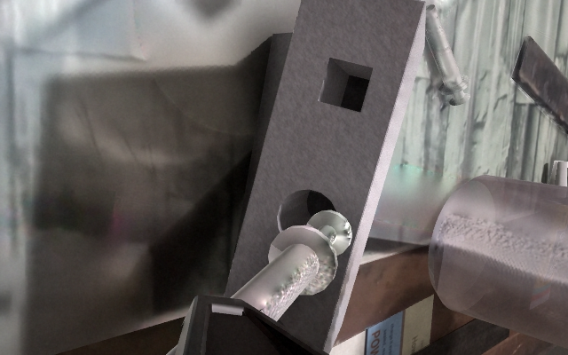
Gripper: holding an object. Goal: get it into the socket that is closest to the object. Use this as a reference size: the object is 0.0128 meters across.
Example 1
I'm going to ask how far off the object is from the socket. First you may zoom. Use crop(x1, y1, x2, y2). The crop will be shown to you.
crop(260, 135, 480, 355)
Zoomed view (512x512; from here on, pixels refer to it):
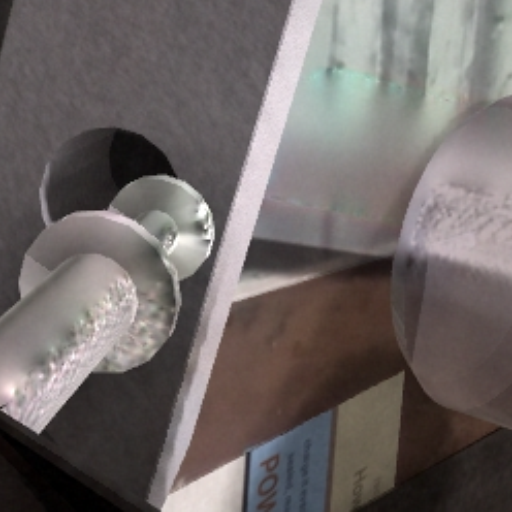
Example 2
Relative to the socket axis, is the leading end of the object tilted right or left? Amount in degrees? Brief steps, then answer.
Leading end at [161, 227]
30 mm back along its center line: [42, 348]
If it were straight, that would be at [88, 300]
The difference has a component of 46.8 px left
At about 14.09 px/mm, that's 46.8 / 14.09 = 3.3 mm
Its back end leans asin(3.3 / 30) = 6° that way, so its leading end points right
=> right, 6°
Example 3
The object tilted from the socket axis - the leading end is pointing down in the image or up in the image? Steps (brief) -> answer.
Leading end at [161, 227]
30 mm back along its center line: [42, 348]
If it were straight, that would be at [88, 300]
The difference has a component of 52.5 px down in the image
At about 14.27 px/mm, that's 52.5 / 14.27 = 3.7 mm
Its back end leans asin(3.7 / 30) = 7° that way, so its leading end points up in the image
=> up
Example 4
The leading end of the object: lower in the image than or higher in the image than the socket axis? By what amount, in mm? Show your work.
Leading end at [161, 227], socket at [109, 198]
Gap along the axis ≈ 5.1 mm
Pushed straight in, it lands at [170, 218]
Its miss has a component of 16.8 px down in the image
Scale that way ≈ 10.28 px/mm
Offset = 16.8 / 10.28 = 1.6 mm
=> lower, 1.6 mm
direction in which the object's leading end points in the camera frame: [0.35, -0.19, 0.92]
